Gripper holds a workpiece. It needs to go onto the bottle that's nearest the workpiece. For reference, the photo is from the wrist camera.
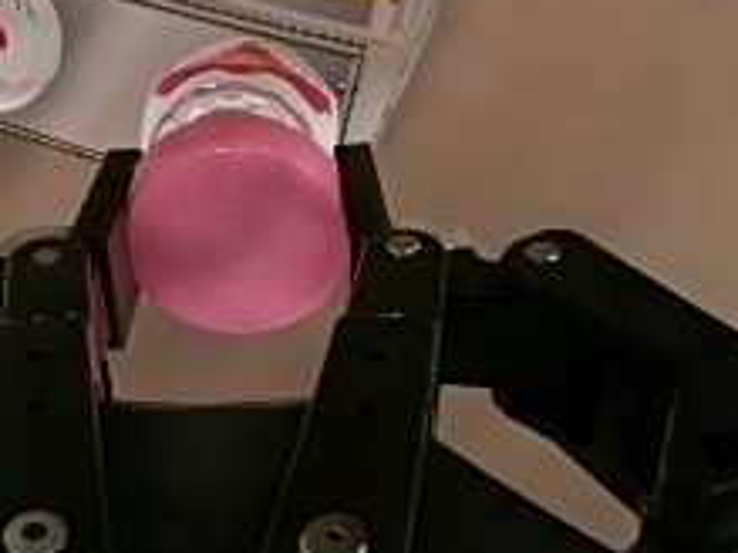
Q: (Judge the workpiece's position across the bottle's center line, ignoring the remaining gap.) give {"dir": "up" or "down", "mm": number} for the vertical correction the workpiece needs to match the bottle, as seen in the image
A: {"dir": "up", "mm": 2}
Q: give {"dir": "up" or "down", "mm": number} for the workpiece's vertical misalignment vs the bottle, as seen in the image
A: {"dir": "down", "mm": 2}
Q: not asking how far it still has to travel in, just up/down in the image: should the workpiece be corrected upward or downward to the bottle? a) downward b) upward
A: b
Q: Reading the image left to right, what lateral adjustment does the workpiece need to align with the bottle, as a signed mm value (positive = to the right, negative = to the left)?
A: -3 mm
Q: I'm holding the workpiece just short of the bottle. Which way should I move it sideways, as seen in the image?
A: Left.
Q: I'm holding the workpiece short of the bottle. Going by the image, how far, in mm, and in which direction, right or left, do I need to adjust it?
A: 3 mm, left
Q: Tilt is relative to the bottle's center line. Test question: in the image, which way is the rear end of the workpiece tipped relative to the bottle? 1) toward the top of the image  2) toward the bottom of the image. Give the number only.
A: 2
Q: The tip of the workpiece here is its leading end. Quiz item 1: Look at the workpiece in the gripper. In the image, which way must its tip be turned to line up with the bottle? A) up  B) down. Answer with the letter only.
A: B
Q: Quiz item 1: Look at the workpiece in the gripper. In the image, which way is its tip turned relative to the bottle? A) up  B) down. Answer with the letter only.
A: A
